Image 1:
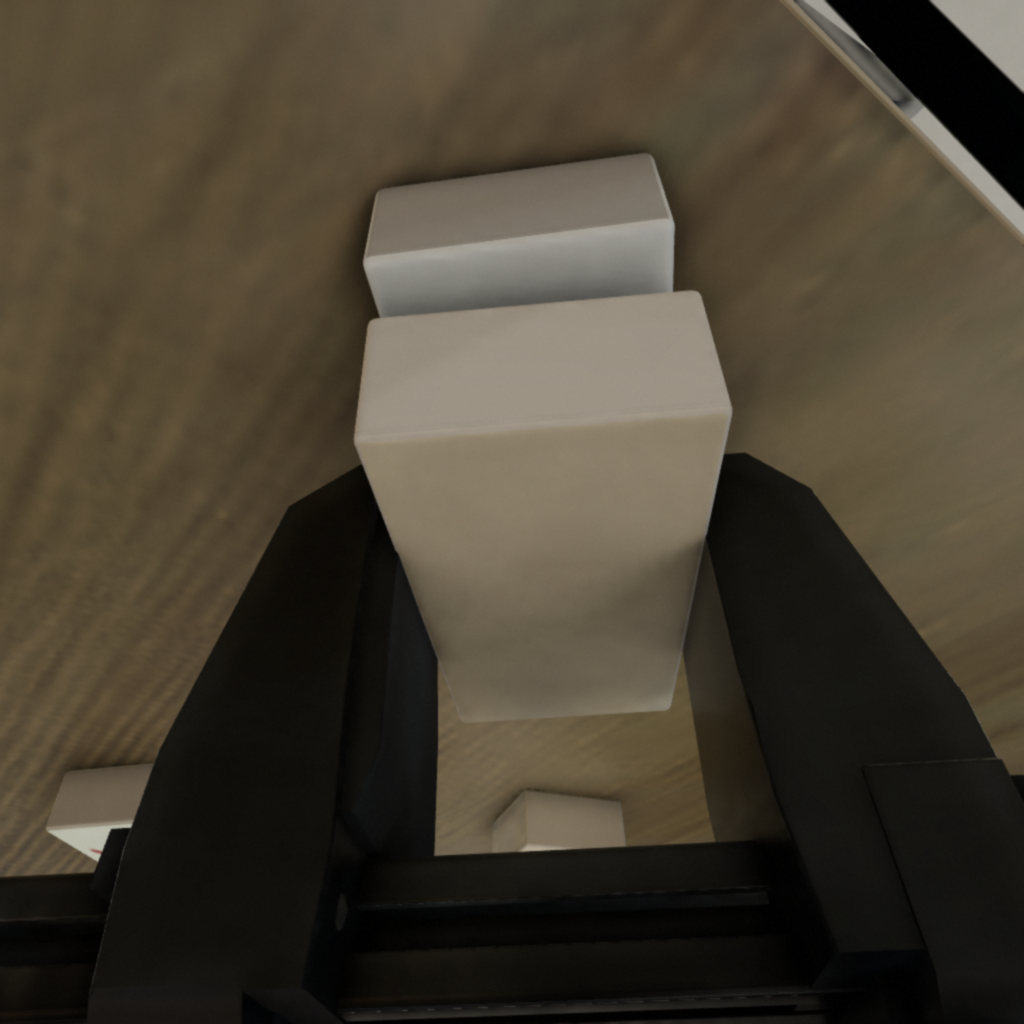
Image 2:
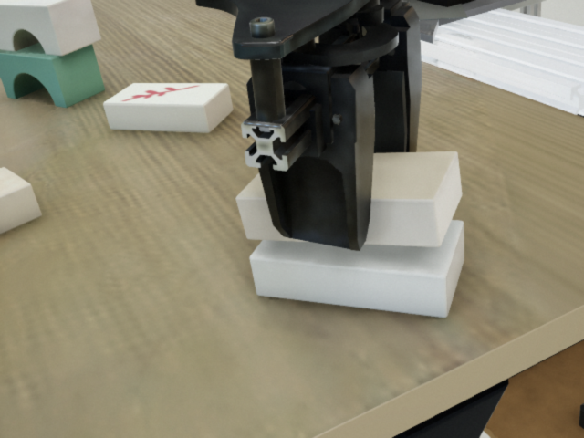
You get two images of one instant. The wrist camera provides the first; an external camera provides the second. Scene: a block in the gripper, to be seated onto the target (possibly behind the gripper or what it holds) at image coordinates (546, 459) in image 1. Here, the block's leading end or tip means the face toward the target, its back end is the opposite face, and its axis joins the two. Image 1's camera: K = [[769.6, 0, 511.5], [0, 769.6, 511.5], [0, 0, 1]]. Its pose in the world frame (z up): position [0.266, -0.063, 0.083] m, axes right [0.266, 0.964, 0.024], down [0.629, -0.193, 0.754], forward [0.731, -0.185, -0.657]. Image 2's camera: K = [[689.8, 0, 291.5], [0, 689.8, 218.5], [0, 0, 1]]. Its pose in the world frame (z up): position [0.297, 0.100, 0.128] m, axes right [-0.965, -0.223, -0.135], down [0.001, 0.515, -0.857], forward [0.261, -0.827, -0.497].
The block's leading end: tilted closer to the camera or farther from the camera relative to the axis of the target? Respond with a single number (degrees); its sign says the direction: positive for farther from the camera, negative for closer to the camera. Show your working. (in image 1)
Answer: If it were straight, the block would be seen about 49° from end-on
It's seen about 53° from end-on
Its back end leans 53 - 49 = 4° farther from the camera, so its leading end points closer to the camera
=> -4
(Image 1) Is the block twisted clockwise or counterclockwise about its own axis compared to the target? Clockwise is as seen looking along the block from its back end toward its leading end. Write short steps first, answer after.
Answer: Across its leading end, its midline runs from x=425, y=513 to x=672, y=495
Matched to the target, that would run from x=426, y=517 to x=673, y=491
So it's rolled about 3° clockwise
=> Clockwise
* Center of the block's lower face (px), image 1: x=548, y=504
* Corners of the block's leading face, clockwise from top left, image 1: x=366, y=315, x=701, y=285, x=656, y=616, x=460, y=630
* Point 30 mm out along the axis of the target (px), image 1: x=563, y=675
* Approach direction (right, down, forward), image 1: [-0.02, -0.75, 0.66]
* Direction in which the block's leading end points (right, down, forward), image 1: [-0.03, -0.80, 0.59]
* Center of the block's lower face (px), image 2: x=353, y=218
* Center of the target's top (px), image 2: x=356, y=238
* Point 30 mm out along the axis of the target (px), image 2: x=347, y=149
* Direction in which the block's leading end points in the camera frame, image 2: [0.21, 0.86, 0.46]
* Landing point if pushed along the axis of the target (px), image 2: x=355, y=237
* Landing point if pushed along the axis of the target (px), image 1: x=545, y=462
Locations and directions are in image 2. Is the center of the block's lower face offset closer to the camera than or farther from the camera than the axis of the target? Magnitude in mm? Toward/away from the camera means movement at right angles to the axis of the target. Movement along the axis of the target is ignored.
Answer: 0.4 mm farther
